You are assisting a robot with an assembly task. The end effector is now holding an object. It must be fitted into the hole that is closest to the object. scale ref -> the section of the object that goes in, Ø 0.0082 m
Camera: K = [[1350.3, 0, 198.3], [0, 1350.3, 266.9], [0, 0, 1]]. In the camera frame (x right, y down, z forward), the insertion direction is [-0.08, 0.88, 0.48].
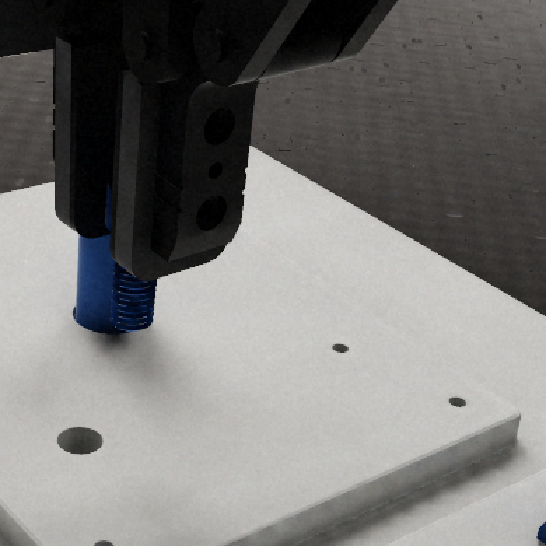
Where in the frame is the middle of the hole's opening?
(80, 440)
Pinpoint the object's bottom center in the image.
(131, 321)
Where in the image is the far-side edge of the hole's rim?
(81, 426)
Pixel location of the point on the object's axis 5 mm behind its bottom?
(133, 298)
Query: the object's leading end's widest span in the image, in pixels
43 px
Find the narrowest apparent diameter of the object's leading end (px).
22 px
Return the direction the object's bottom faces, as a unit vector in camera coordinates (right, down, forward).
[-0.10, 0.88, 0.47]
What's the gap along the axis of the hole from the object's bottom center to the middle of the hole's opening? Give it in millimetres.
27.2 mm
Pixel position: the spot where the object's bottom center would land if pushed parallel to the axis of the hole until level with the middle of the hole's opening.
(123, 438)
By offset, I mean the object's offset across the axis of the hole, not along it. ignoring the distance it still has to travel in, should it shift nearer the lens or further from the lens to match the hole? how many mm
nearer the lens, 1.1 mm
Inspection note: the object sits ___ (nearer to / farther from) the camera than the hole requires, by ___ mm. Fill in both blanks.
Farther from, 1.1 mm
